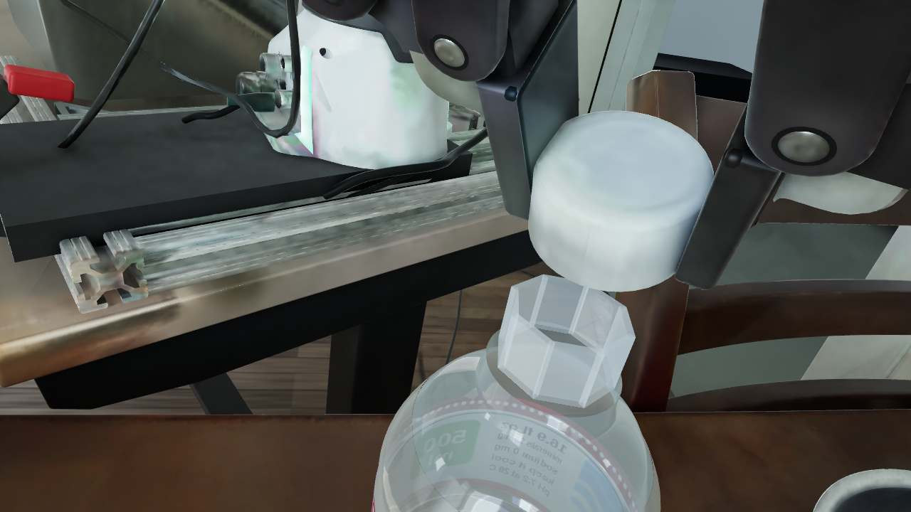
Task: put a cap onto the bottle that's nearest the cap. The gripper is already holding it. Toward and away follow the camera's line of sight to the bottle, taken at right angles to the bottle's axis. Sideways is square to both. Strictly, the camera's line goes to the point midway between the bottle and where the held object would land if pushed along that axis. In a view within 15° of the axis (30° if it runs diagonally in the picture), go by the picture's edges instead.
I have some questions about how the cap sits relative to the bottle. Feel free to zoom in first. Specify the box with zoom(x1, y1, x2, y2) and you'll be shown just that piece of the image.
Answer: zoom(380, 70, 750, 440)
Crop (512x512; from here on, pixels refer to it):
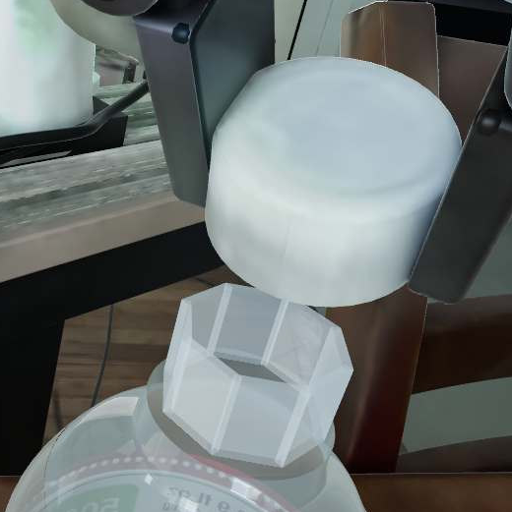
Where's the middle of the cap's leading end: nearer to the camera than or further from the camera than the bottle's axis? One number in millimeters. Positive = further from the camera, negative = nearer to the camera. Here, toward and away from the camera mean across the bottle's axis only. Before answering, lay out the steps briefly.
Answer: Leading end at (315, 219), bottle at (265, 333)
Gap along the axis ≈ 14.2 mm
Pushed straight on, it lands at (286, 303)
Its miss has a component of 34.9 px further from the camera
Scale that way ≈ 3.73 px/mm
Offset = 34.9 / 3.73 = 9.4 mm
So: 9.4
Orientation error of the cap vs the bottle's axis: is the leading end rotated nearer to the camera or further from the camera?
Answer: further
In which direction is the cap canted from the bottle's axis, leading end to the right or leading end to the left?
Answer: right
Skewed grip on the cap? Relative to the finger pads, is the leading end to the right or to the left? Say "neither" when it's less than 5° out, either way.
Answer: neither
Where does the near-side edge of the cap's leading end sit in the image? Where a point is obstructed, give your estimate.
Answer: (291, 303)
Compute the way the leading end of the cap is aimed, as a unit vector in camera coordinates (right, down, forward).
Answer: [0.06, 0.63, 0.77]
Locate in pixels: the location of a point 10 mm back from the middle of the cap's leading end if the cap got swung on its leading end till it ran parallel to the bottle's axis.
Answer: (337, 152)
